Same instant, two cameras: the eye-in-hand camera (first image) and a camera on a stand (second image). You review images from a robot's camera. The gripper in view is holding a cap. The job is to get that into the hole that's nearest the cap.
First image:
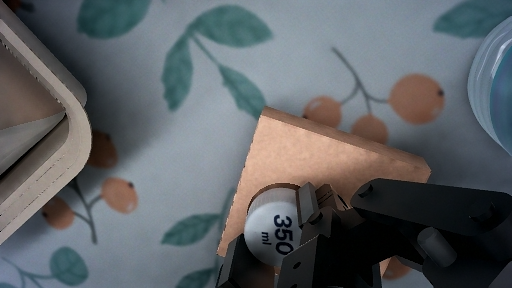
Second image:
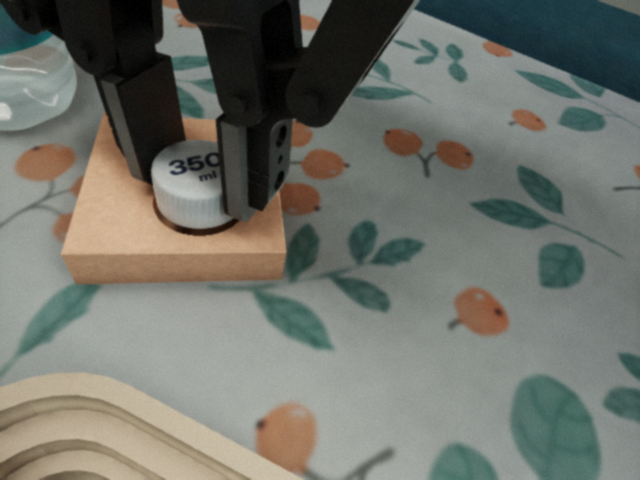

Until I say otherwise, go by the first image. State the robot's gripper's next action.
It's lined up and straight, so push it straight in.
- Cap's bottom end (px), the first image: (282, 219)
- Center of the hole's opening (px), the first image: (283, 217)
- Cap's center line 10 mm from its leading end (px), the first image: (280, 230)
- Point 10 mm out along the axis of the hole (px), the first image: (282, 228)
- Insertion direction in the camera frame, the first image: [0.13, -0.31, 0.94]
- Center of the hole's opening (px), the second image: (201, 200)
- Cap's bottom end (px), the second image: (201, 197)
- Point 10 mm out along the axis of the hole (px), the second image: (199, 180)
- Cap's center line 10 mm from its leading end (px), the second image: (199, 176)
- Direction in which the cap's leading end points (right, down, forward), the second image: [-0.16, 0.64, 0.75]
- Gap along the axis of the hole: 2 mm
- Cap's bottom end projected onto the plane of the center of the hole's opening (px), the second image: (201, 201)
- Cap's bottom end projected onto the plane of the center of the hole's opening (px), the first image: (282, 217)
